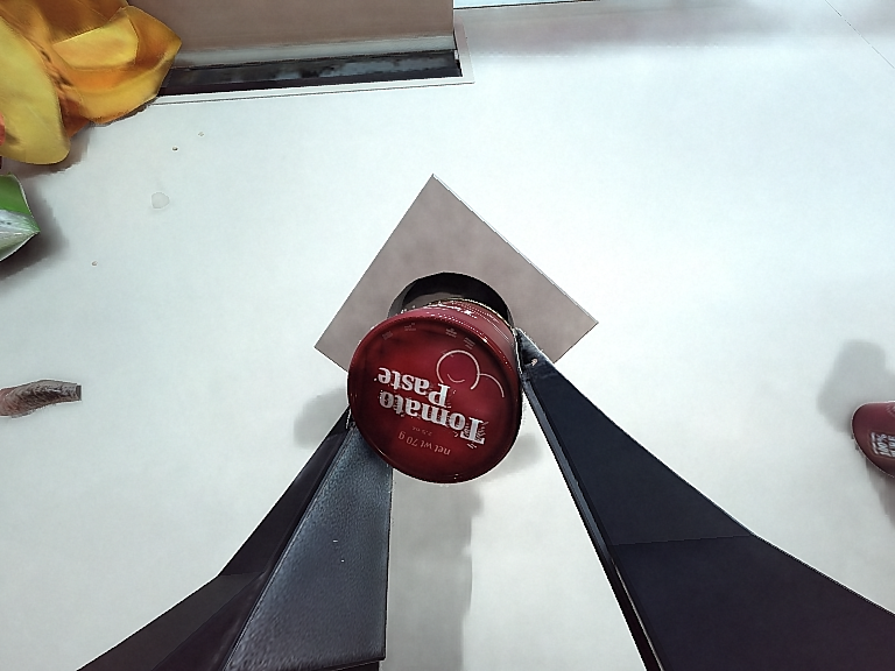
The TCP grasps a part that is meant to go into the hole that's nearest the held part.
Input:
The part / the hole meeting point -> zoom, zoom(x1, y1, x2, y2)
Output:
zoom(300, 190, 610, 500)
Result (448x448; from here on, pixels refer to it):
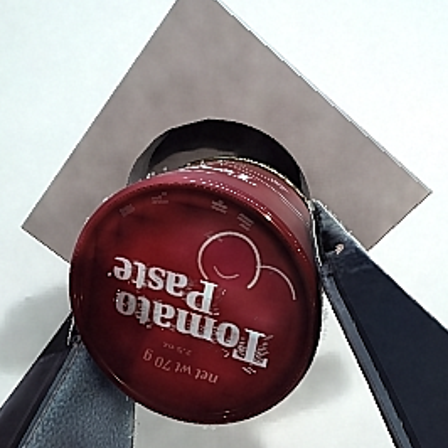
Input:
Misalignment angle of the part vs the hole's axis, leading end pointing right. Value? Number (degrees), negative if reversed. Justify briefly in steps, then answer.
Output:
Leading end at (227, 250)
30 mm back along its center line: (195, 292)
If it were straight, that would be at (218, 306)
The difference has a component of 25.5 px left
At about 4.69 px/mm, that's 25.5 / 4.69 = 5.4 mm
Its rear end leans asin(5.4 / 30) = 10° that way, so its leading end points right
Final answer: 10
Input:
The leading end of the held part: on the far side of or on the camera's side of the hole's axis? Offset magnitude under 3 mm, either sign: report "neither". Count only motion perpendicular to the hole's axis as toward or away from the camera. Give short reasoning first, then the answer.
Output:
Leading end at (227, 250), hole at (217, 214)
Gap along the axis ≈ 7.3 mm
Pushed straight in, it lands at (228, 241)
Its miss has a component of 23.5 px away from the camera
Scale that way ≈ 3.1 px/mm
Offset = 23.5 / 3.1 = 7.6 mm
Final answer: far side
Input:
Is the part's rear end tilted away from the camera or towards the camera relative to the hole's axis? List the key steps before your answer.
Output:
Leading end at (227, 250)
30 mm back along its center line: (195, 292)
If it were straight, that would be at (218, 306)
The difference has a component of 7.8 px towards the camera
At about 4.12 px/mm, that's 7.8 / 4.12 = 1.9 mm
Its rear end leans asin(1.9 / 30) = 4° that way, so its leading end points away from the camera
Final answer: towards
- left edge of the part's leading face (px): (141, 226)
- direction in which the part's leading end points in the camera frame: [0.26, -0.20, 0.95]
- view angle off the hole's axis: 19°
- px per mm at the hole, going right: 3.3
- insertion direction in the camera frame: [0.09, -0.30, 0.95]
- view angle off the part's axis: 22°
